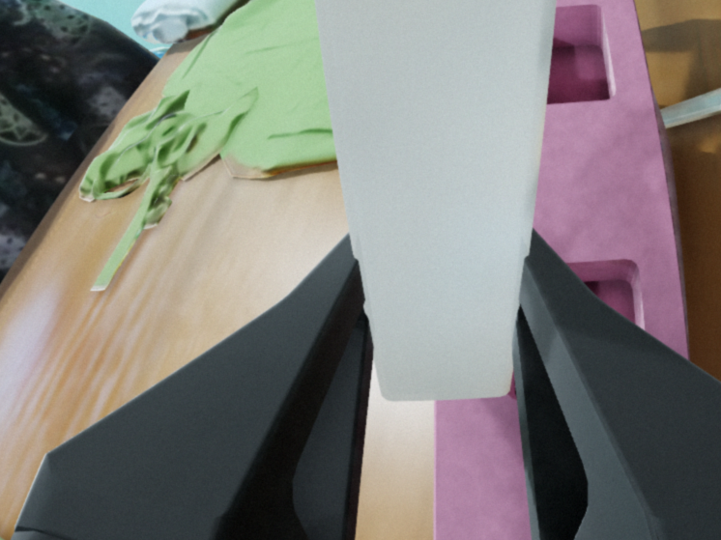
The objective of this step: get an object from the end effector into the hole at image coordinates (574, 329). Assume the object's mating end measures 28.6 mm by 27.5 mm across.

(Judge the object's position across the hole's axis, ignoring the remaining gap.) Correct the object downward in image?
No

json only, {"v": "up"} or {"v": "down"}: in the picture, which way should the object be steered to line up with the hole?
{"v": "up"}

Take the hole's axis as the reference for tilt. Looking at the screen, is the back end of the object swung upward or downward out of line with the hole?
upward

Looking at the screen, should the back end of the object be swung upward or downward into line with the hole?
downward

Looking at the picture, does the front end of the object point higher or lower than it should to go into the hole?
lower

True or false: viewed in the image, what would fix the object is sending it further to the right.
True

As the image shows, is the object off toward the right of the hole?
No

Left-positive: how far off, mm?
29.3 mm

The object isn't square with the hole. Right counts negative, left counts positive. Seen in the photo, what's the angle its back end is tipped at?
-10°

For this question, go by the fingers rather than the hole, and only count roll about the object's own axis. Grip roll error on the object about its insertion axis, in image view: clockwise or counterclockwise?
counterclockwise

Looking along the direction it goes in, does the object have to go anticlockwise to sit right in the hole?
No

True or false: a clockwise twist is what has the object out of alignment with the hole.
False
